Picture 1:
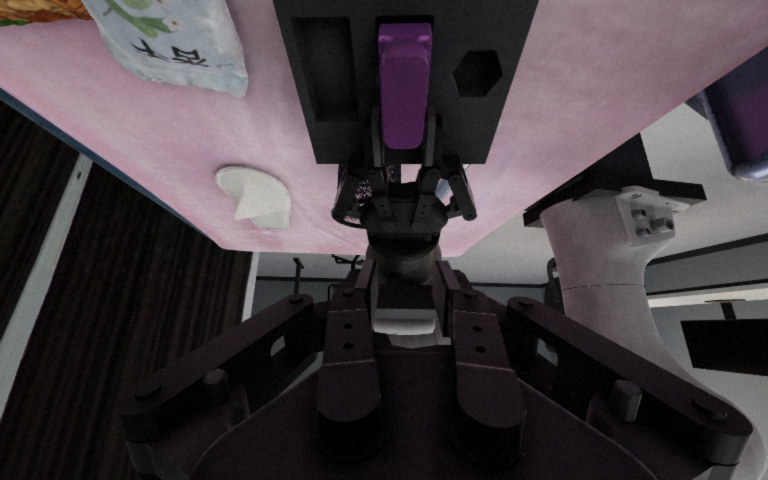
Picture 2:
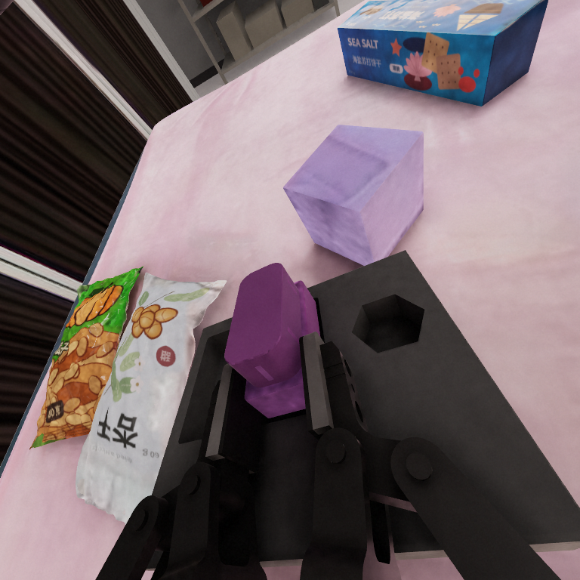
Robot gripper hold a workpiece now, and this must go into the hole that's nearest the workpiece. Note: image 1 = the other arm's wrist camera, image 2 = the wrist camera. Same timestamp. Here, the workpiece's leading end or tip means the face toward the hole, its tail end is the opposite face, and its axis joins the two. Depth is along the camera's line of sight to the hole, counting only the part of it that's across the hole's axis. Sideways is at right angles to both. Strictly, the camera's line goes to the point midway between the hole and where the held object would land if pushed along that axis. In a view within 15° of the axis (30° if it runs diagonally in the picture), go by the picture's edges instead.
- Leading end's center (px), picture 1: [403, 79]
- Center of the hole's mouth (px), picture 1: [402, 75]
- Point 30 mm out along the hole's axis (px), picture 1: [402, 100]
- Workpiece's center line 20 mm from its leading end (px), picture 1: [403, 94]
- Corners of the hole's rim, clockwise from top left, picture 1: [374, 15], [434, 14], [424, 121], [378, 121]
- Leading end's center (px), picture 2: [294, 350]
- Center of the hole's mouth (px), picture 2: [294, 350]
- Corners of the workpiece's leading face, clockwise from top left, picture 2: [271, 317], [315, 300], [329, 402], [266, 419]
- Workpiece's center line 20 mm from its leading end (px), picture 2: [275, 327]
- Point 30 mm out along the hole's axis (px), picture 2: [265, 315]
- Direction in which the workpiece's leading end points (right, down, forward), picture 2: [0.46, 0.68, 0.56]
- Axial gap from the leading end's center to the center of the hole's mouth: 1.5 mm
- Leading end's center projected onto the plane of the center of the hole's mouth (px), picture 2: [295, 352]
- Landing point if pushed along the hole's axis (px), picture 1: [403, 77]
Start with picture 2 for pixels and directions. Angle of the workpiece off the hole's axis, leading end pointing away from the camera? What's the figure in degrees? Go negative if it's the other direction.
-2
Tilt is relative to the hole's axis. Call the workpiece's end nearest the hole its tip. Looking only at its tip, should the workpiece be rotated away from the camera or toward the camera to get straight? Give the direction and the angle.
Away from the camera, 2°
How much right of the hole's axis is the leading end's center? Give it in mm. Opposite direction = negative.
0.2
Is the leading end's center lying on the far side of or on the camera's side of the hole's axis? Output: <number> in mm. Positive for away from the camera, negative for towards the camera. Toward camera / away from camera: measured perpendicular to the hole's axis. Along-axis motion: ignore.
-1.6
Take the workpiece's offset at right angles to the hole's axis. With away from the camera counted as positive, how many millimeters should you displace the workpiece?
1.6 mm
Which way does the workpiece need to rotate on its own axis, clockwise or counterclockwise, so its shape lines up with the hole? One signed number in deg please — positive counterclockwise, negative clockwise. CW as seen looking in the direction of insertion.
-1
